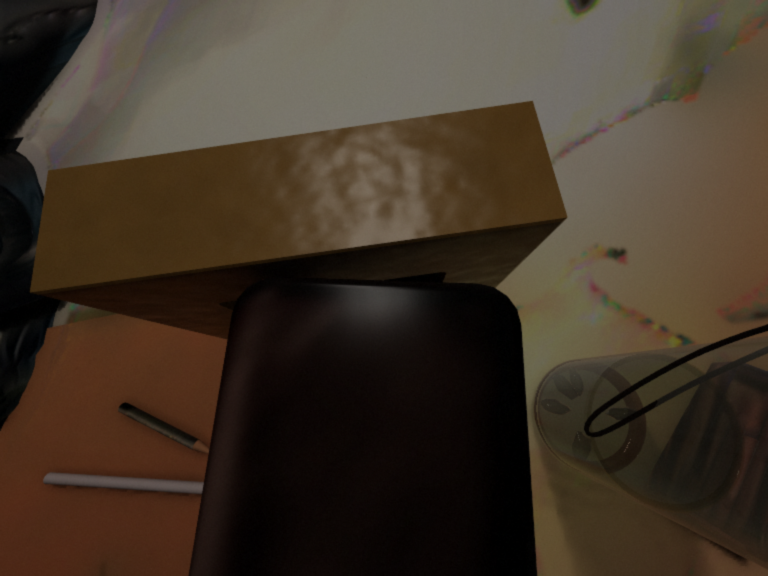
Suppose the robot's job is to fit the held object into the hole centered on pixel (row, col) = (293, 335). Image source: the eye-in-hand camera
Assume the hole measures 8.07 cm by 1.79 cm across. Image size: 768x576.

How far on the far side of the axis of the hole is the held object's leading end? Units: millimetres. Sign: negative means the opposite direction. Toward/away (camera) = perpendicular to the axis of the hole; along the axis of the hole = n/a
-28.5
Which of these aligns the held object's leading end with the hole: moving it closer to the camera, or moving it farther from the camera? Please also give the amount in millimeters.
28.5 mm farther
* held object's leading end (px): (377, 285)
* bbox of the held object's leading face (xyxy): [256, 274, 498, 295]
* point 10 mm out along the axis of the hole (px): (338, 320)
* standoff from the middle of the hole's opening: 6.7 mm
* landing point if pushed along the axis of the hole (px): (374, 263)
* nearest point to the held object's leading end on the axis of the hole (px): (337, 311)
